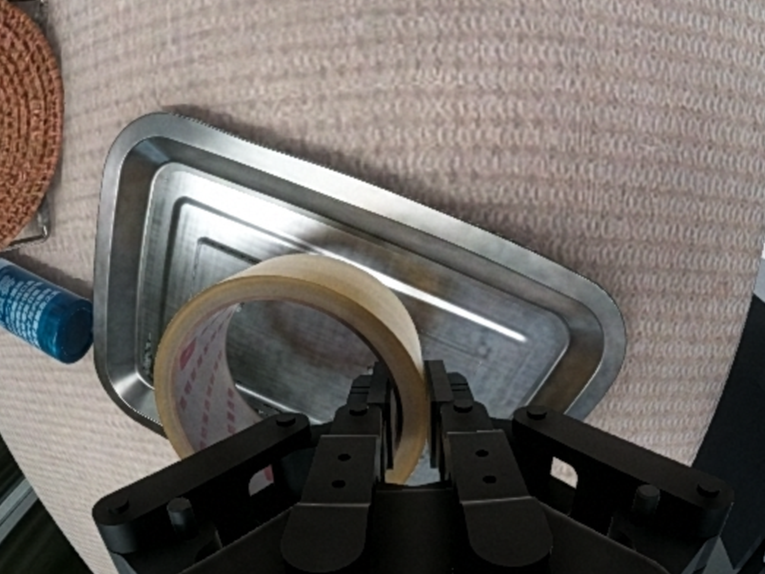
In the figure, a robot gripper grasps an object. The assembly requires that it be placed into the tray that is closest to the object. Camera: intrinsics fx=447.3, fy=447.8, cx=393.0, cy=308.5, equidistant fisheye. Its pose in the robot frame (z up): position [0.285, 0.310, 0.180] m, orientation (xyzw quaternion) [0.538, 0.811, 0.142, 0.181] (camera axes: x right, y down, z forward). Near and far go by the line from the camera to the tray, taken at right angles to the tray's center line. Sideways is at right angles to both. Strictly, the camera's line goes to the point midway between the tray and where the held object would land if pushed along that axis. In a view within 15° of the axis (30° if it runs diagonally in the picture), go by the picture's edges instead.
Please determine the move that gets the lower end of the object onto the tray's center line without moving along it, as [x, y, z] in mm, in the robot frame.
[17.5, -1.8, 0.0]
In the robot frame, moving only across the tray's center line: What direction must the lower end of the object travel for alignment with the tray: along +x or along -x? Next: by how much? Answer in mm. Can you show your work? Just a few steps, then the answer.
Move right ≈ 0.9 mm, along [0.15, 0.99, 0.00]
Move farther from the camera ≈ 17.6 mm, along [0.99, -0.15, 0.00]
x: 0.9 × 0.15 + 17.6 × 0.99 = 17.6 mm
So: +x, 17.6 mm
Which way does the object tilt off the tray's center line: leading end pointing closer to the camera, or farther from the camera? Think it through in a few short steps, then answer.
If it were straight, the object would be seen about 37° from end-on
It's seen about 23° from end-on
Its back end leans 37 - 23 = 14° closer to the camera, so its leading end points farther from the camera
So: farther
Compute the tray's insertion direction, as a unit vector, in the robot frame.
[0.00, 0.00, -1.00]
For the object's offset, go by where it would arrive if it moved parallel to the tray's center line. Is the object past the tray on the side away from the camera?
No
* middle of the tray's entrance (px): (305, 373)
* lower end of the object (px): (310, 359)
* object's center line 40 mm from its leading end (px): (289, 399)
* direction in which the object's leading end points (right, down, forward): [0.01, -0.24, 0.97]
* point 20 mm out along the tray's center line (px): (291, 398)
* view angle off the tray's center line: 39°
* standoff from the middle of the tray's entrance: 11.9 mm
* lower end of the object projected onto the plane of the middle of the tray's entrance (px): (318, 345)
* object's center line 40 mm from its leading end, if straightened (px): (277, 418)
